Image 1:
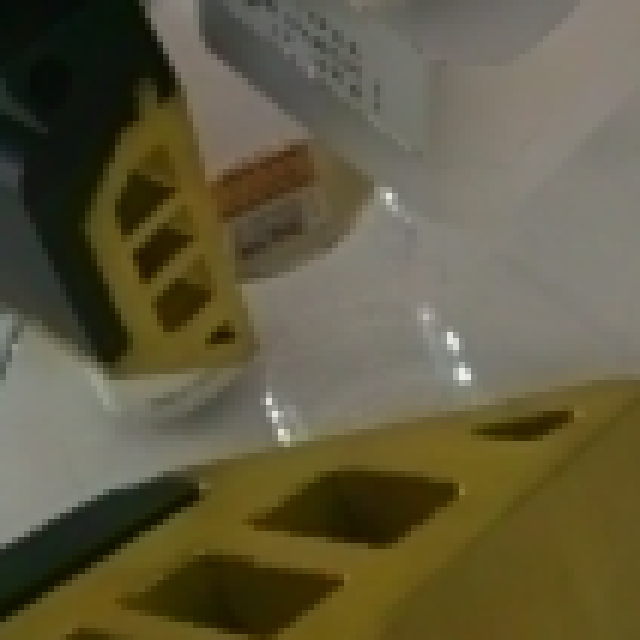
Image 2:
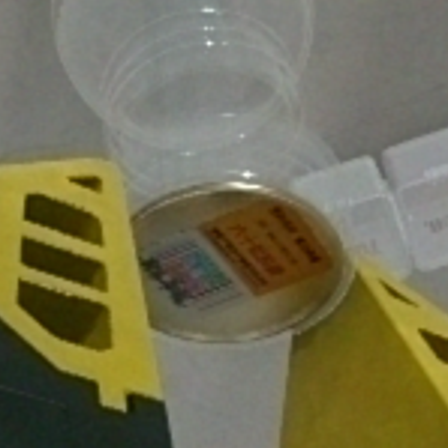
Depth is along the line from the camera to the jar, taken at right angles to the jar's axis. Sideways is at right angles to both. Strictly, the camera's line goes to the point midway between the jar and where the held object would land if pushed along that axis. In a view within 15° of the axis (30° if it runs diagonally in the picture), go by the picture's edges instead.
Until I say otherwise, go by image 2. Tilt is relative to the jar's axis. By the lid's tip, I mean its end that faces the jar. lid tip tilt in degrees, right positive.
6

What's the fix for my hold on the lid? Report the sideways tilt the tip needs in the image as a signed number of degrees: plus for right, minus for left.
-6°

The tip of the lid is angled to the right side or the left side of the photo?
It is angled to the right side.

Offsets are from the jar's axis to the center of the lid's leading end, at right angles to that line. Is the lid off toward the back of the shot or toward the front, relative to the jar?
Toward the front
